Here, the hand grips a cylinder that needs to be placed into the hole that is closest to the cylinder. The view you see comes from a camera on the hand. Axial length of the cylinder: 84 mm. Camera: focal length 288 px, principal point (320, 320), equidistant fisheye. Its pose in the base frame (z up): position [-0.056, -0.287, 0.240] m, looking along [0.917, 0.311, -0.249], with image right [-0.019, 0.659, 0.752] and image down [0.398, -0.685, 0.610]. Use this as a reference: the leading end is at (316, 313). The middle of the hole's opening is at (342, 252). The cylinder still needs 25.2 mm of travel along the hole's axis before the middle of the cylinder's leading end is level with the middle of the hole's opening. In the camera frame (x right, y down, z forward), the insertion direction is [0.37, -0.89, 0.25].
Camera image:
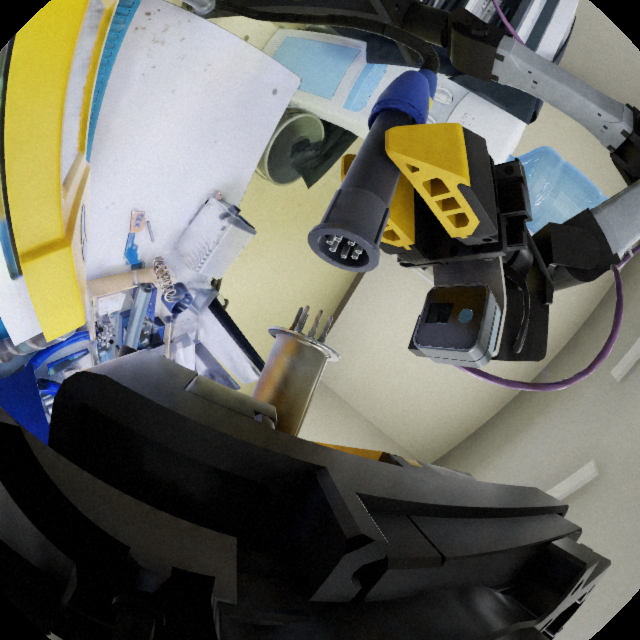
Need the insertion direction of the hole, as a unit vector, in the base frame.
[-0.13, 0.93, -0.33]
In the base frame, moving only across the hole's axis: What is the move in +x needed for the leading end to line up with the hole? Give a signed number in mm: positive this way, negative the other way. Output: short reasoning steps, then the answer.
Move right ≈ -0.1 mm, along [0.15, 0.35, 0.92]
Move away from the camera ≈ -6.6 mm, along [0.98, 0.07, -0.19]
x: -0.1 × 0.15 + -6.6 × 0.98 = -6.5 mm
Answer: -6.5
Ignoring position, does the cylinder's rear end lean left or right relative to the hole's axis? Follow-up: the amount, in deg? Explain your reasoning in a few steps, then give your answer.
Leading end at (316, 313)
30 mm back along its center line: (286, 386)
If it were straight, that would be at (286, 386)
The difference has a component of 0.2 px right
At about 2.75 px/mm, that's 0.2 / 2.75 = 0.1 mm
Its rear end leans asin(0.1 / 30) = 0° that way
Answer: 0°
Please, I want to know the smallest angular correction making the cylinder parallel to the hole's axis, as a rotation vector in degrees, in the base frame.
[0, 1, 2]
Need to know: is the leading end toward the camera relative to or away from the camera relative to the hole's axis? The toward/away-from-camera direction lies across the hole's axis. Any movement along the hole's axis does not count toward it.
Away
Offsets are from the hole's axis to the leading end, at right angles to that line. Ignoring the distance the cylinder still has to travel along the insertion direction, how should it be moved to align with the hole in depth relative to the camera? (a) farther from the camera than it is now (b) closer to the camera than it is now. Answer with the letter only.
b
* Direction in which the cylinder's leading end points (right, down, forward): [0.36, -0.89, 0.28]
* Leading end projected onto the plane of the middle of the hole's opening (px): (339, 259)
